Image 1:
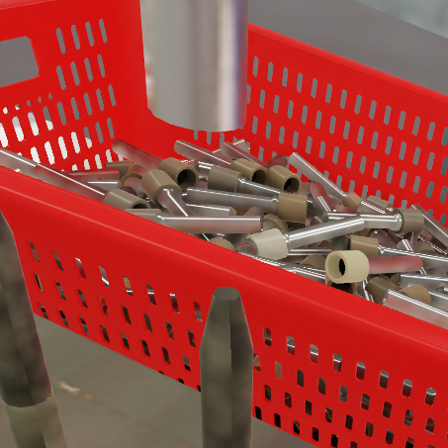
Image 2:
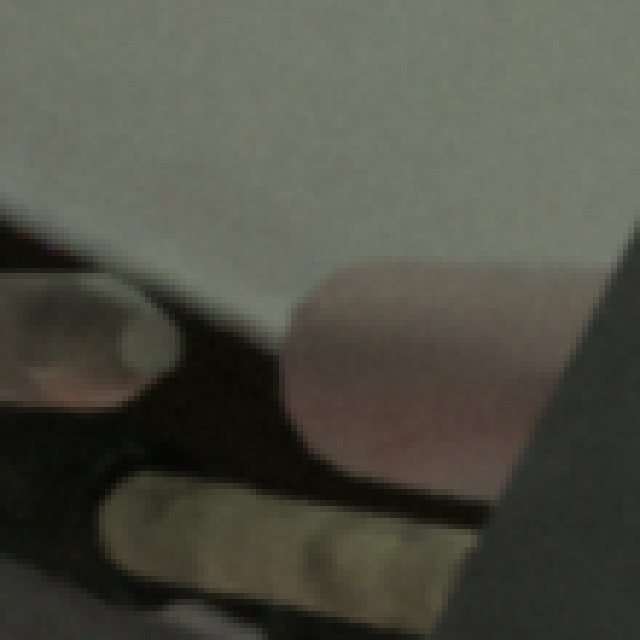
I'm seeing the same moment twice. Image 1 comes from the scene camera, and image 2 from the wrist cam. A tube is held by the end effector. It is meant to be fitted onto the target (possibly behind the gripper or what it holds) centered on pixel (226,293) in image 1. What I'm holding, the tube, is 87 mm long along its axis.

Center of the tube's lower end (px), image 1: (198, 112)
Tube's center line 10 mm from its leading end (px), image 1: (196, 34)
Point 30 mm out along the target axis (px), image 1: (225, 114)
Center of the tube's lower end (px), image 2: (385, 368)
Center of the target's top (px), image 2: (151, 344)
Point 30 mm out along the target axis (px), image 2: (328, 351)
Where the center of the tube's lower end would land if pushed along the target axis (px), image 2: (208, 359)
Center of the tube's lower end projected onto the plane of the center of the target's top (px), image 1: (204, 286)
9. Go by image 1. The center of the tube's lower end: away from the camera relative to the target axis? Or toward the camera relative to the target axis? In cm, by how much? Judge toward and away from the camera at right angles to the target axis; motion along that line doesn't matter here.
Away, 0.17 cm
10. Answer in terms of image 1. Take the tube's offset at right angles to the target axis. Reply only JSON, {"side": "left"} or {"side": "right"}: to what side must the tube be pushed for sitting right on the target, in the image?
{"side": "right"}
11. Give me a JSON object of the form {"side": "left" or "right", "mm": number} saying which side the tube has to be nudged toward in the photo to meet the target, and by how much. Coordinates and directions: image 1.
{"side": "right", "mm": 3.3}
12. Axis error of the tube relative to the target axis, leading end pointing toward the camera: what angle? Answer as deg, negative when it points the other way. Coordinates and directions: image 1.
1
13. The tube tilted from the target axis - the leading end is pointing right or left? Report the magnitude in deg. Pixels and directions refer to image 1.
0°
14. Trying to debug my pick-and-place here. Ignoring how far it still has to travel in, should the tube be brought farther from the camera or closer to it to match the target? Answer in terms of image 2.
Closer
